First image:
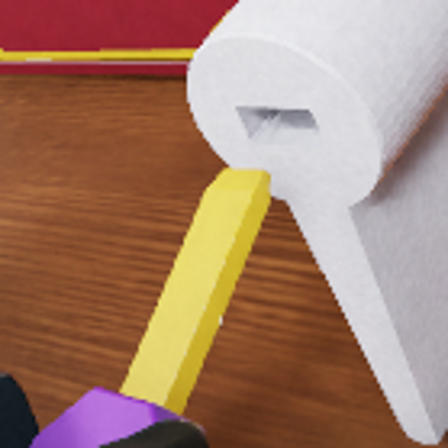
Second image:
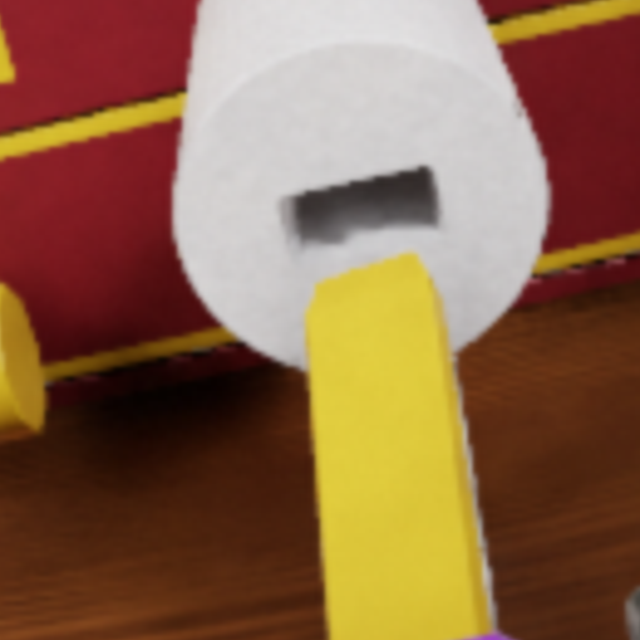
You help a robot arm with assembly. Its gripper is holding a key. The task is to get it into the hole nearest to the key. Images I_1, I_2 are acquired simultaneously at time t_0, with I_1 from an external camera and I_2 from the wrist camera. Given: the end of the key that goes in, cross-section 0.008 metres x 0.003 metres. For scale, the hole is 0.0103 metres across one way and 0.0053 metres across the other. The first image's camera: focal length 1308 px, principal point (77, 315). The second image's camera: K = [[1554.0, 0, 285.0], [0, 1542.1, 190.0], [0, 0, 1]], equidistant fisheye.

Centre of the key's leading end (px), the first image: (248, 170)
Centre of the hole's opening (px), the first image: (280, 127)
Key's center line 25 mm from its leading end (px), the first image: (158, 384)
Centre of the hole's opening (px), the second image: (362, 217)
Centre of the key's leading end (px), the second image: (368, 269)
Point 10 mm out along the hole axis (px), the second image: (372, 289)
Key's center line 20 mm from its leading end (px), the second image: (401, 555)
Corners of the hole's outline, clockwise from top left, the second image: (274, 197), (433, 164), (448, 237), (293, 269)
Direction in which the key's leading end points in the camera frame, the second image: [-0.05, -0.73, 0.68]
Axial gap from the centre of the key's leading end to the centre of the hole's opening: 6.8 mm
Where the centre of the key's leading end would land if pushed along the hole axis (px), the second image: (362, 222)
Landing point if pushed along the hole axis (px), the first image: (280, 129)
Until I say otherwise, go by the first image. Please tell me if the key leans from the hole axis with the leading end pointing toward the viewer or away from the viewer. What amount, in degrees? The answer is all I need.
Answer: Toward, 17°
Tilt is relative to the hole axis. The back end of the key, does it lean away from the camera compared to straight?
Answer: Yes
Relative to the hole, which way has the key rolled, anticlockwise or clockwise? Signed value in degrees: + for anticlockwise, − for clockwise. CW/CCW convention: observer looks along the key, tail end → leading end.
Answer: 12
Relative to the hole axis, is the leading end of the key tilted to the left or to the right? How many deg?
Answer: Left, 15°
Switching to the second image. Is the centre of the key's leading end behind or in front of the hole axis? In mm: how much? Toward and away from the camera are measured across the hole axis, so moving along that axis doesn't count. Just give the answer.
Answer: Behind, 0.4 mm
